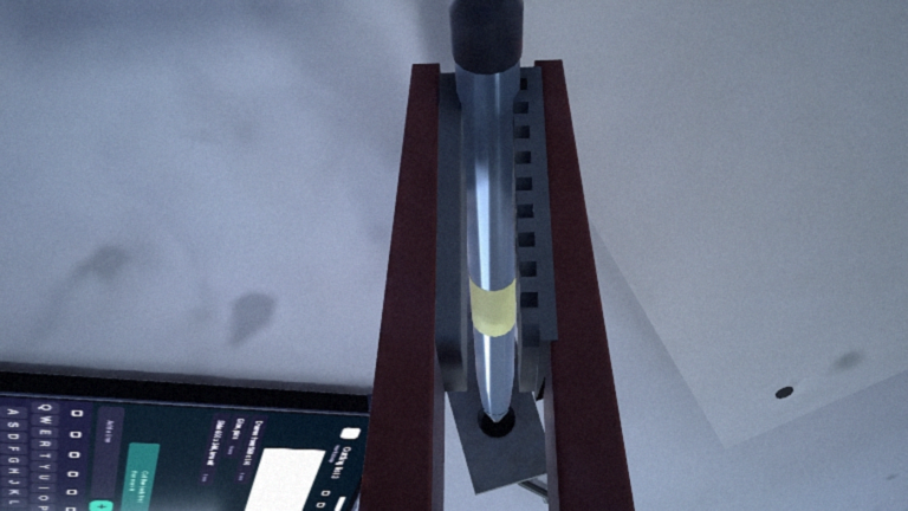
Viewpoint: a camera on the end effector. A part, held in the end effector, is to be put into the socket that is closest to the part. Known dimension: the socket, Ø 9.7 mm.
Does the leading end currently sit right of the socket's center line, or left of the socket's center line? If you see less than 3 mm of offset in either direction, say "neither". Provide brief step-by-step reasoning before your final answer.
Leading end at (496, 418), socket at (496, 418)
Gap along the axis ≈ 2.5 mm
Pushed straight in, it lands at (496, 418)
Its miss has a component of 0.2 px right
Scale that way ≈ 3.88 px/mm
Offset = 0.2 / 3.88 = 0.1 mm
Answer: neither
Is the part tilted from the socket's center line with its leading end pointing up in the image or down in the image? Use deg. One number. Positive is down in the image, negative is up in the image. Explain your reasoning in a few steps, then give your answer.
Leading end at (496, 418)
50 mm back along its center line: (493, 320)
If it were straight, that would be at (493, 404)
The difference has a component of 85.0 px up in the image
At about 5.06 px/mm, that's 85.0 / 5.06 = 16.8 mm
Its rear end leans asin(16.8 / 50) = 20° that way, so its leading end points down in the image
Answer: 20
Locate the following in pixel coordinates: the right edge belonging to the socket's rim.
(515, 418)
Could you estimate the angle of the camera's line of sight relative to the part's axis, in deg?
23°
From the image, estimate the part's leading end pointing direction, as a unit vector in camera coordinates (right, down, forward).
[0.05, 0.56, 0.82]
